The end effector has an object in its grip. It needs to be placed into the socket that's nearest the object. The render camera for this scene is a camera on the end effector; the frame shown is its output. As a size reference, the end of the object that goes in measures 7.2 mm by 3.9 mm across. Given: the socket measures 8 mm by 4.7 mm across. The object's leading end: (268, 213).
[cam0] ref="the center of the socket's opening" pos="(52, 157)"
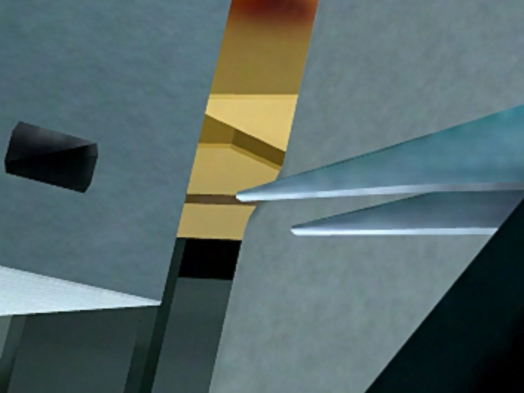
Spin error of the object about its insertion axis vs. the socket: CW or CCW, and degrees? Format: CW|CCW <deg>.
CW 16
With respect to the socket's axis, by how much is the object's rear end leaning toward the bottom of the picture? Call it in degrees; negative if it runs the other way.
-1
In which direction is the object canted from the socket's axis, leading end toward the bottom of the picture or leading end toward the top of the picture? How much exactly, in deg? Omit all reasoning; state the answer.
1 degree down
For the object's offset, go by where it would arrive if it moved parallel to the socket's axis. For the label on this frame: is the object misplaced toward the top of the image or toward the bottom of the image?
Bottom
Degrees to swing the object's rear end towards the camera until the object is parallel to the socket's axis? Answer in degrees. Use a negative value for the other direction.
0
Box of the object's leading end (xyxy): [233, 188, 302, 237]
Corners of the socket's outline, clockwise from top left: (15, 119), (100, 144), (88, 194), (1, 171)
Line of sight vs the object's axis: 31 degrees
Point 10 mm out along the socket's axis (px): (104, 146)
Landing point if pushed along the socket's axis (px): (64, 239)
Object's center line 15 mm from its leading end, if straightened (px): (383, 198)
